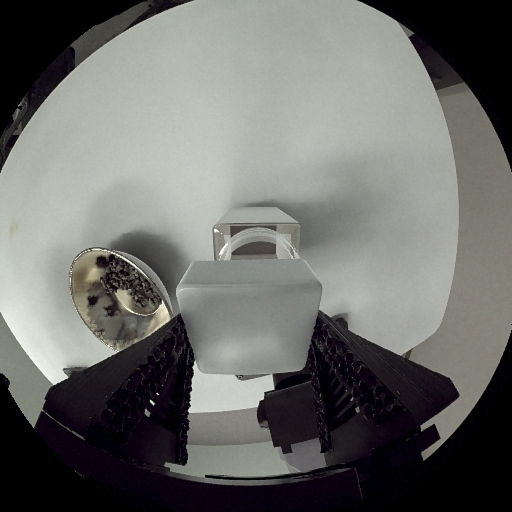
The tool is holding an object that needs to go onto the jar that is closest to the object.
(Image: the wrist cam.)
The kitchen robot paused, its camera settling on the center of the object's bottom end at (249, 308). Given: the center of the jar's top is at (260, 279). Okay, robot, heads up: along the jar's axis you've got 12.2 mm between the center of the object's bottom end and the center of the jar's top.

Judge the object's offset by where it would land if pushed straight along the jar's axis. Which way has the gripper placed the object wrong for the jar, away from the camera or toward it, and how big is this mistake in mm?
Away from the camera, 12 mm.
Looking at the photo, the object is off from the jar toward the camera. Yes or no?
No
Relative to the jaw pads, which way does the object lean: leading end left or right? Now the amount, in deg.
Left, 1°
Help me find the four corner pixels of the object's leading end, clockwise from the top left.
(188, 260), (308, 258), (296, 341), (205, 344)
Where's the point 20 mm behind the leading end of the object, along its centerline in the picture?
(250, 334)
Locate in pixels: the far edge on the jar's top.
(262, 315)
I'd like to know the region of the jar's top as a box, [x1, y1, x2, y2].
[215, 235, 303, 315]
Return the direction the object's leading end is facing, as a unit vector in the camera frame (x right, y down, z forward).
[-0.05, -0.37, 0.93]
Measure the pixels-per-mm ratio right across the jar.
1.7
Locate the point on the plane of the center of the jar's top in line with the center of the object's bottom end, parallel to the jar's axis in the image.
(249, 297)
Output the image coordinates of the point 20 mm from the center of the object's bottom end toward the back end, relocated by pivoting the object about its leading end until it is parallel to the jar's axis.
(250, 333)
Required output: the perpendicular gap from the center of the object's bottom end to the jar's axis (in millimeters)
14 mm
